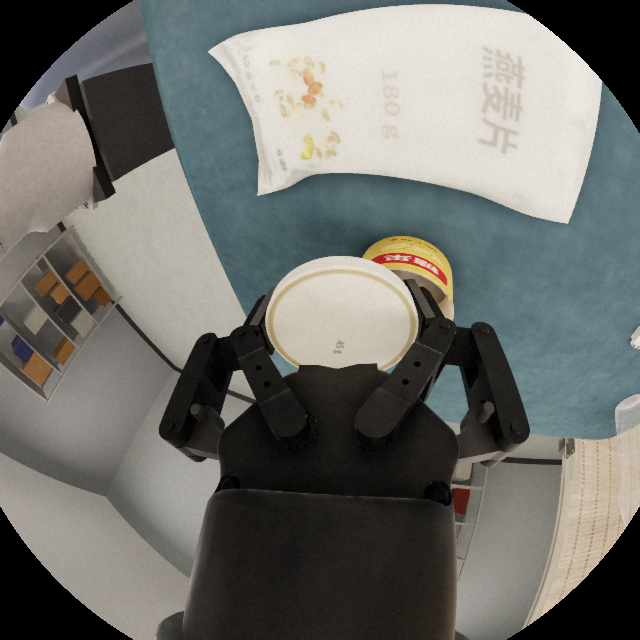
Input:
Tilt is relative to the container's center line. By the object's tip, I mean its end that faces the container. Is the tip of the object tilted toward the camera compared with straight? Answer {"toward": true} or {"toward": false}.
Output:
{"toward": false}
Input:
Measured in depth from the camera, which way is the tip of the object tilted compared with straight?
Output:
Away from the camera
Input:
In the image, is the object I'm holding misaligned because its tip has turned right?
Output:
No
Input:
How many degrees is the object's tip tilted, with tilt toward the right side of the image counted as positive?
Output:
-14°
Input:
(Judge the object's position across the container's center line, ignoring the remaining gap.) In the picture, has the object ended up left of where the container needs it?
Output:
Yes
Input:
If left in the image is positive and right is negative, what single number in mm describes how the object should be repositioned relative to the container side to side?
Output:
-29.8 mm
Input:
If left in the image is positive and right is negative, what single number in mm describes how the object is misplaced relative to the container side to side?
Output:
+29.8 mm
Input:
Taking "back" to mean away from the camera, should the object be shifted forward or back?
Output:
back
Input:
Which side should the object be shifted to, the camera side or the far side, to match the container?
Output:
The far side, 18.6 mm.
